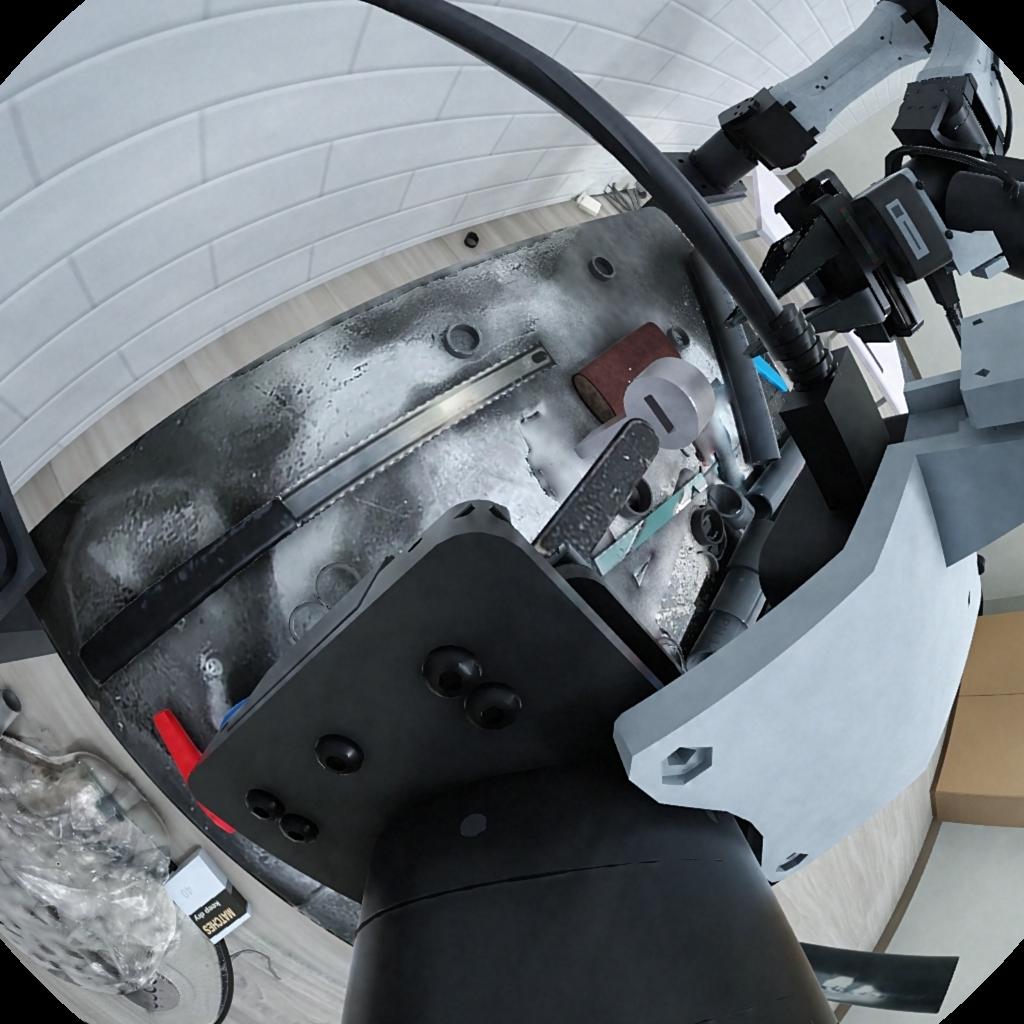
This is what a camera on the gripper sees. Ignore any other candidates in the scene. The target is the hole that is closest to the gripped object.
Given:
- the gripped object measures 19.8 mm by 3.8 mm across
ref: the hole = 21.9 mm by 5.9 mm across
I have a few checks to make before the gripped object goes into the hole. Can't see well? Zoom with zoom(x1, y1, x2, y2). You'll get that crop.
zoom(530, 340, 710, 520)
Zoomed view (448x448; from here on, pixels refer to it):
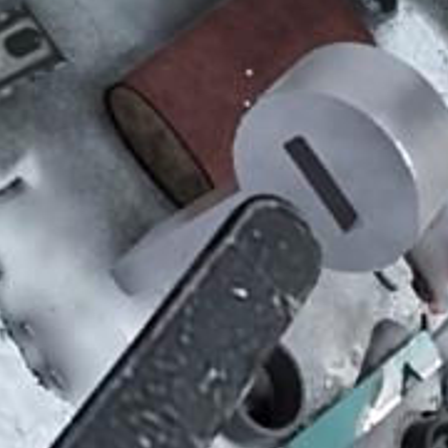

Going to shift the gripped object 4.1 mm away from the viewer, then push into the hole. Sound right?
No. Swing the gripped object's rear end 5° to the left, pivoting on its leading end. Twist it 6° clockwise, as seen from its rear end. Then make that move, and guide it straight in.

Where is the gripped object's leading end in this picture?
(296, 216)

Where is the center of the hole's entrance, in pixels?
(323, 184)

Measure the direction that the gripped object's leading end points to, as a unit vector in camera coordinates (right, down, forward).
[0.58, -0.68, 0.46]

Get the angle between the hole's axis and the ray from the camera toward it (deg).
42°

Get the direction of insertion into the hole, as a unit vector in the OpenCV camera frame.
[0.64, -0.62, 0.44]

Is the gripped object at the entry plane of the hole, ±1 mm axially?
No

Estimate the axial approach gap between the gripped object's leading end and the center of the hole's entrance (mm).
16.0 mm

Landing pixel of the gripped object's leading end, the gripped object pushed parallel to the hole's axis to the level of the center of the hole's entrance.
(334, 173)

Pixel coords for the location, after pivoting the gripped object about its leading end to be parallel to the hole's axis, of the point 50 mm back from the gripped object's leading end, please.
(146, 379)
